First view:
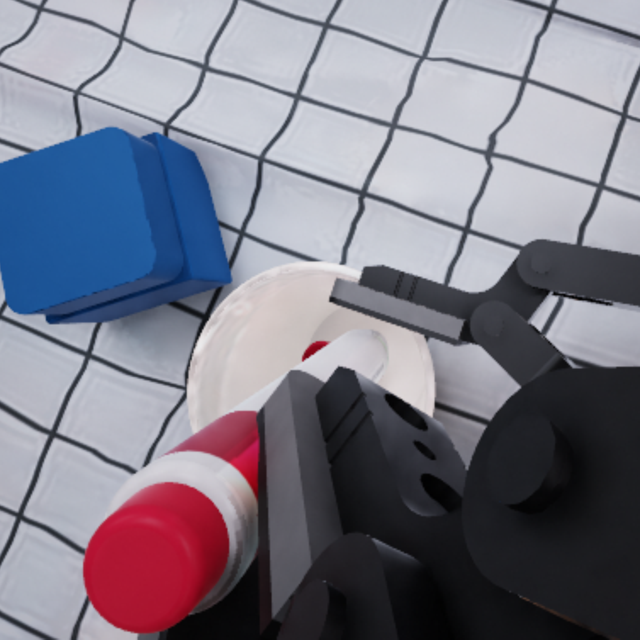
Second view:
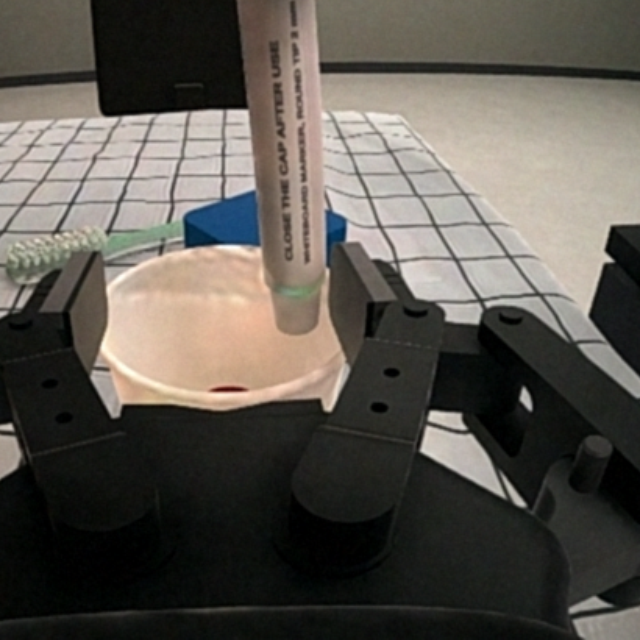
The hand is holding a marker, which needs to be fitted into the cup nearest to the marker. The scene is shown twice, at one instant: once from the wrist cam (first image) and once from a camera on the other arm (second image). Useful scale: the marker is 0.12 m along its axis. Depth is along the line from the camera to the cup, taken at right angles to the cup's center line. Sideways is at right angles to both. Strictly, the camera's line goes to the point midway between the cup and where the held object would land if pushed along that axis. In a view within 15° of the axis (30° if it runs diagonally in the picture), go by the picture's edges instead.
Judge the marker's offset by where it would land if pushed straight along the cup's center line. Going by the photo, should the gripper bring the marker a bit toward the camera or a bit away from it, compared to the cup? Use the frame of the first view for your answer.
A bit away from the camera, 22 mm.
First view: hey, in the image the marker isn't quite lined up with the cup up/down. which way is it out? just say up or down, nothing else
up
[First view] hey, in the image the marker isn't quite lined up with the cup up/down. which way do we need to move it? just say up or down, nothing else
down
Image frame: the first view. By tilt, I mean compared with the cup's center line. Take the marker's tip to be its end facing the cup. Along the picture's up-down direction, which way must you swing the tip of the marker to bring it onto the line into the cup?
Downward
